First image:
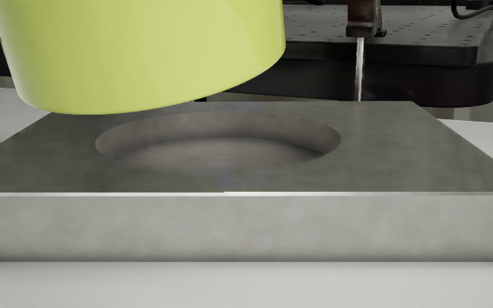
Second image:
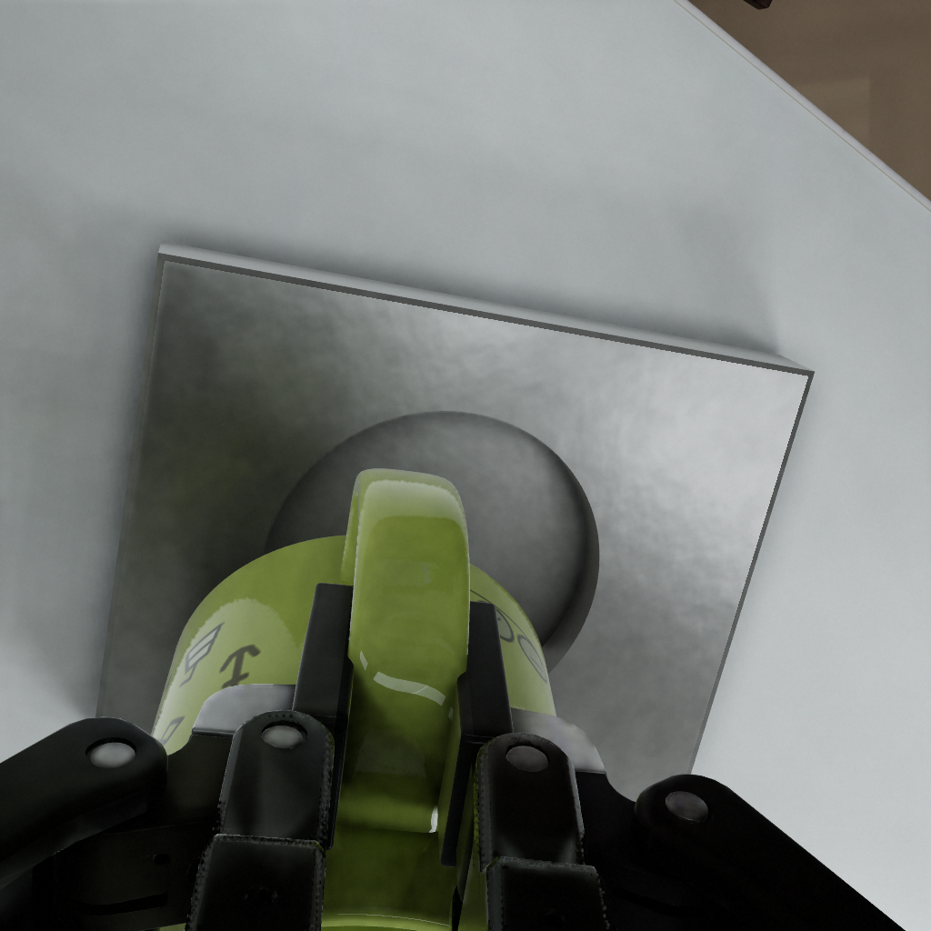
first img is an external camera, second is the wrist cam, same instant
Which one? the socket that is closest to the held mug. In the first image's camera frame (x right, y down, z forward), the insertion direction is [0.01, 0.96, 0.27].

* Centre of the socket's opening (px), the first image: [219, 135]
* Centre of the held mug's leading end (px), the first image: [154, 61]
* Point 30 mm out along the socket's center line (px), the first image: [217, 50]
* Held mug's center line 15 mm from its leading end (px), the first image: [144, 14]
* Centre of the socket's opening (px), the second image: [434, 577]
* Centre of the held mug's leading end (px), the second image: [361, 690]
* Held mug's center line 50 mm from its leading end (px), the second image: [353, 868]
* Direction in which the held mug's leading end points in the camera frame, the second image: [-0.05, -0.48, 0.88]
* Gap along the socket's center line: 28 mm
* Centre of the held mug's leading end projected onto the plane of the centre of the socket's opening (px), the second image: [346, 632]
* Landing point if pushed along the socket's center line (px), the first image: [158, 148]
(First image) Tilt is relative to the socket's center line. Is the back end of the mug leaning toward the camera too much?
Yes
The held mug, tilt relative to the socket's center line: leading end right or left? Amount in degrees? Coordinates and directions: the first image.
Right, 8°
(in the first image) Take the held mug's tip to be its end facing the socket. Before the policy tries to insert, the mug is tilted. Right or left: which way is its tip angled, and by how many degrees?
Right, 8 degrees
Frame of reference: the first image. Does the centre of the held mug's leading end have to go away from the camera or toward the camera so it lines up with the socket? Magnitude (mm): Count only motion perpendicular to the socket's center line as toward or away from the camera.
Away, 15 mm
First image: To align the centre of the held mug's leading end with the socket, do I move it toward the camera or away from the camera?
Away
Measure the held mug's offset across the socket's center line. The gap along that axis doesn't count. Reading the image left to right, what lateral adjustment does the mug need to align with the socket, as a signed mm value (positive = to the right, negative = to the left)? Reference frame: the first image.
+21 mm
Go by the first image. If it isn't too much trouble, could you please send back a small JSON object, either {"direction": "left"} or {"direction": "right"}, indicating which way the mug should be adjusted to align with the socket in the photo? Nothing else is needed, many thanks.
{"direction": "right"}
